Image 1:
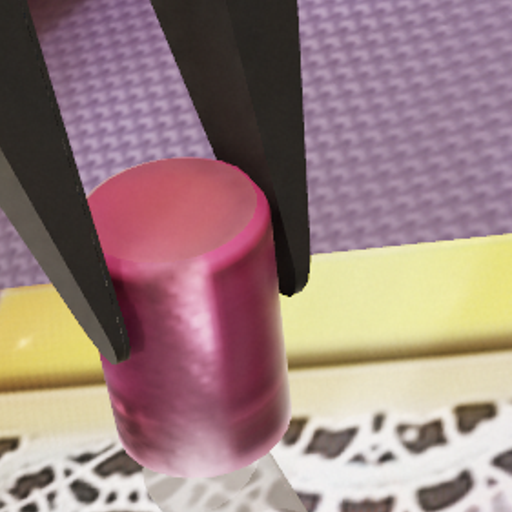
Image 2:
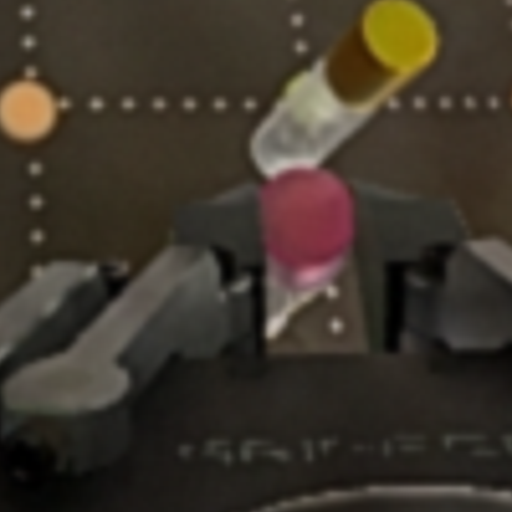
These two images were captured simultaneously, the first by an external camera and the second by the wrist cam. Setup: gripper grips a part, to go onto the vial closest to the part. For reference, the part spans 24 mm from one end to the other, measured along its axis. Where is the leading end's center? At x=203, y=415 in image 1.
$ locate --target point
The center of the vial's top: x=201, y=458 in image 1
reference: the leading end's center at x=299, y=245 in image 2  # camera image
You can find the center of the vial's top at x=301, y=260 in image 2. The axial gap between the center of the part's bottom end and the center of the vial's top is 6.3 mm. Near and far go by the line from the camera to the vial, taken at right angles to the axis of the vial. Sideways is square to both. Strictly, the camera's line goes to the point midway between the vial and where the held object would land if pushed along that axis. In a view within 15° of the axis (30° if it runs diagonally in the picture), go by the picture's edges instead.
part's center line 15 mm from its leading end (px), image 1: x=182, y=290
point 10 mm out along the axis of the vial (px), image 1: x=162, y=402
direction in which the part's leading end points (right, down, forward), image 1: [0.12, 0.70, 0.71]
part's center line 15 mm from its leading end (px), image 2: x=303, y=225
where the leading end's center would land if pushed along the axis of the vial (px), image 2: x=288, y=254
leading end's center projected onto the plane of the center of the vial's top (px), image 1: x=226, y=450
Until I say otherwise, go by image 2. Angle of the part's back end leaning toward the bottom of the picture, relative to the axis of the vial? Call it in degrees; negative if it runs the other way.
4
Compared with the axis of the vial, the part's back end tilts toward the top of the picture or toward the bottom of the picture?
down
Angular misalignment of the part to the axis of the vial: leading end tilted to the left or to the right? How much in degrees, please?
right, 18°
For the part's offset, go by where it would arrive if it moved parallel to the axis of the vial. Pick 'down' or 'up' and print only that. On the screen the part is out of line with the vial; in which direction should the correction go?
down
